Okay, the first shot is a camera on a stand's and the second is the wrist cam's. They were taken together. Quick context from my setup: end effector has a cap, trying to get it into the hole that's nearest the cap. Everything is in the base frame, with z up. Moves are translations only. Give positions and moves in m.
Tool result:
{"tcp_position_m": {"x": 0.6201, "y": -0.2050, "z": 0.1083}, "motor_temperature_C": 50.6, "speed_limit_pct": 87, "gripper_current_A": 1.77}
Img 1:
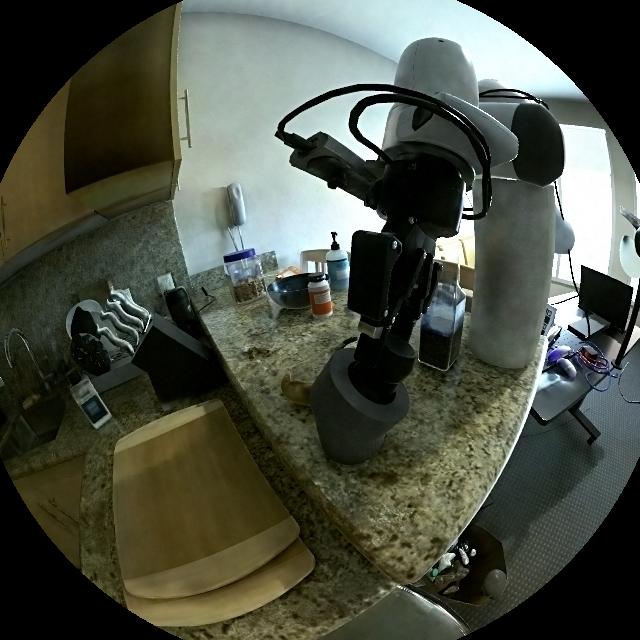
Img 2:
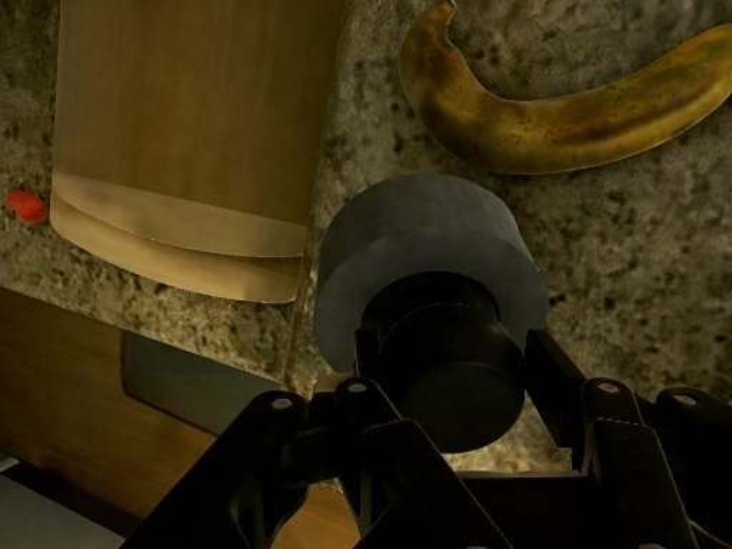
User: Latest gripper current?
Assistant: 1.77 A
